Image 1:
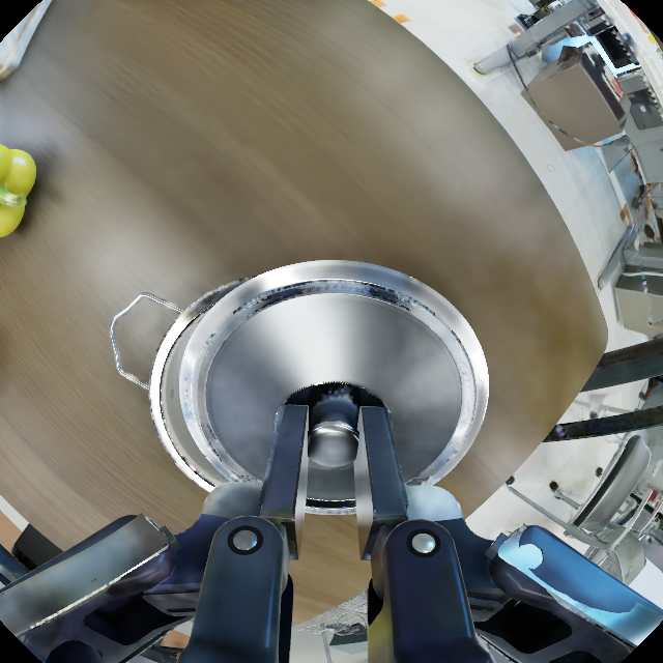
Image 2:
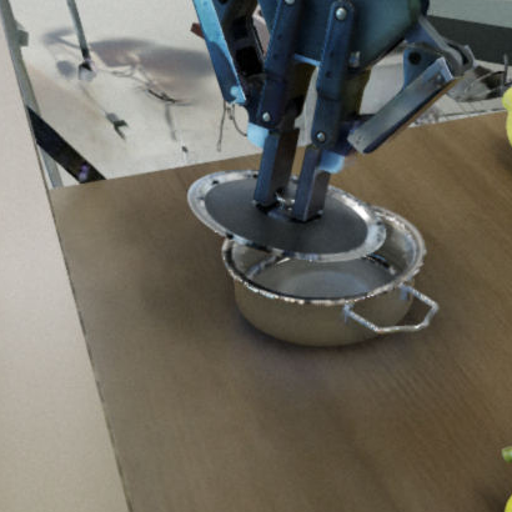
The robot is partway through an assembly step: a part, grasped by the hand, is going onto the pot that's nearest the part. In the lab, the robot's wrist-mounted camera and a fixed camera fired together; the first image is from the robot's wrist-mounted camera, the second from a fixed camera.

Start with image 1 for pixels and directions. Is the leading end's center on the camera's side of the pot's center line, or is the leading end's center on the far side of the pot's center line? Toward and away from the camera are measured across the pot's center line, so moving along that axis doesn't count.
camera's side
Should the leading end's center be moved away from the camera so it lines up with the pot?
yes
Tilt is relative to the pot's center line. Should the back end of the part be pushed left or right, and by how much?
Right, 11°
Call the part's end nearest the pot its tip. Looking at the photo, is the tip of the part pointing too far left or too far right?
It's pointing too far right.
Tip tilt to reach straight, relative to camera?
9° away from the camera.
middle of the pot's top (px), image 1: (279, 416)
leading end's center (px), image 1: (333, 422)
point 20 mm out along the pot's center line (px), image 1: (280, 447)
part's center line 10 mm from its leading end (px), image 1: (333, 444)
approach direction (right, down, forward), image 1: [-0.16, -0.21, 0.96]
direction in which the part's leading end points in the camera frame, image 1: [0.01, -0.38, 0.93]
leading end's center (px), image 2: (286, 215)
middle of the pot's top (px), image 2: (322, 245)
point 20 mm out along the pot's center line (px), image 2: (322, 210)
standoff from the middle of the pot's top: 16 mm
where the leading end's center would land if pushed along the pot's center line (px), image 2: (287, 243)
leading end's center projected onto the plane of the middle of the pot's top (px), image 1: (326, 400)
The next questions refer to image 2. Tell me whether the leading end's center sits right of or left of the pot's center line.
left
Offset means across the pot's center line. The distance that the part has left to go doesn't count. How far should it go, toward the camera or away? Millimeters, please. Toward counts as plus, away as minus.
+3 mm
